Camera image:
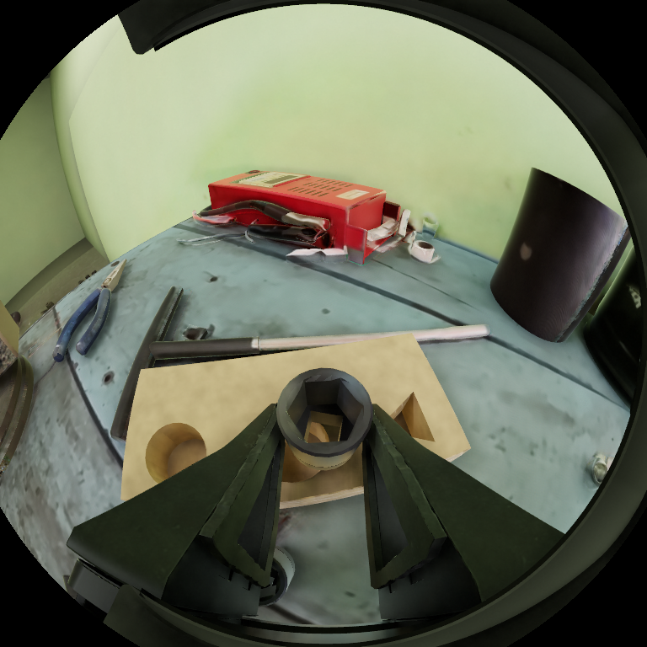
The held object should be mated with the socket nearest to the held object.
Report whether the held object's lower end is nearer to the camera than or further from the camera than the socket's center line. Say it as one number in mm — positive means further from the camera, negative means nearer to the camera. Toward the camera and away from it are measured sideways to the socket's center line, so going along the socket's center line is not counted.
0.6

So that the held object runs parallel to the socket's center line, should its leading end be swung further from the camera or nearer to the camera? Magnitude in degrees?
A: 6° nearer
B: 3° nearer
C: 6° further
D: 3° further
A

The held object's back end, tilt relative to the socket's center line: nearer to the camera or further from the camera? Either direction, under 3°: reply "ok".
nearer

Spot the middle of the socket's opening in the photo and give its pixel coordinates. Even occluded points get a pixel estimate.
(291, 445)

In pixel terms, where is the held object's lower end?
(323, 438)

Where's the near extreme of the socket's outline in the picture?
(294, 482)

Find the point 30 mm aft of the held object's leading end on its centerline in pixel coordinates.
(324, 417)

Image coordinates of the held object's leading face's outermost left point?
(289, 441)

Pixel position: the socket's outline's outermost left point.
(253, 447)

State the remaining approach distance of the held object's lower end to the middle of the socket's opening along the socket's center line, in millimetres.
4.3 mm

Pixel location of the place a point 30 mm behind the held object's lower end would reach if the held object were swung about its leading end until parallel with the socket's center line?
(325, 407)

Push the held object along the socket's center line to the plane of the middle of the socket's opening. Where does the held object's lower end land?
(323, 441)

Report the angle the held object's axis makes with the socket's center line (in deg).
6°
